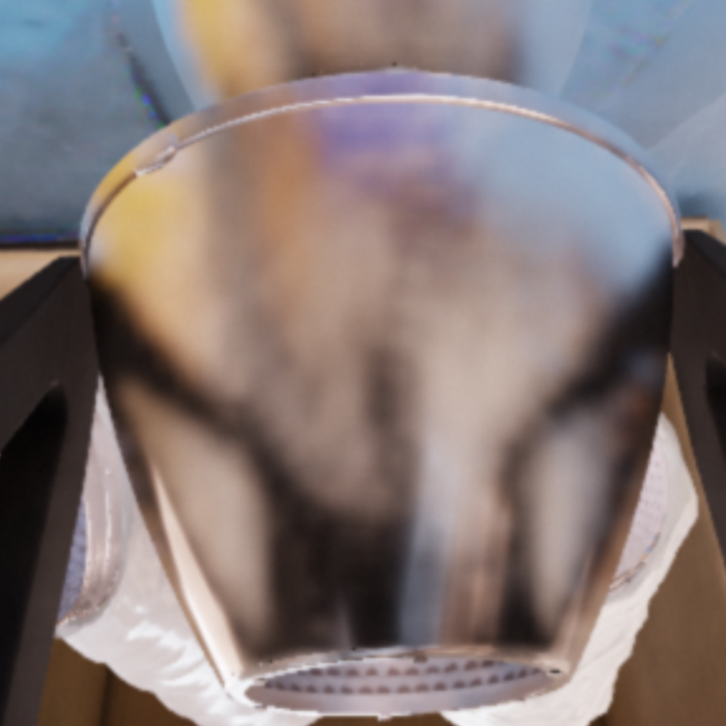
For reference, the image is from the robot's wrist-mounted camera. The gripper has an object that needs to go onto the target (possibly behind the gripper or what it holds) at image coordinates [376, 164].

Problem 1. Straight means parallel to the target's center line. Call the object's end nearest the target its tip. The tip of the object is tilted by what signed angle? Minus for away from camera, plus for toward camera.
+4.2°
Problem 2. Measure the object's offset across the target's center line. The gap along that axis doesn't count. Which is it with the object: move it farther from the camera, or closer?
Move it closer to the camera, 9.8 mm.
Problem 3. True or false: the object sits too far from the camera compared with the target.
True
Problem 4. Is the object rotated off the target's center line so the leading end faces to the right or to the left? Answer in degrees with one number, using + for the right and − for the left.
-1.1
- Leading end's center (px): x=381, y=264
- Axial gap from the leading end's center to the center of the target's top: 7.8 mm
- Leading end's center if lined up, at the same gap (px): x=377, y=216
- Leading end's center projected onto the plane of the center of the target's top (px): x=380, y=214
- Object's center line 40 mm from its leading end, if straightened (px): x=388, y=622
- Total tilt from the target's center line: 4.3°
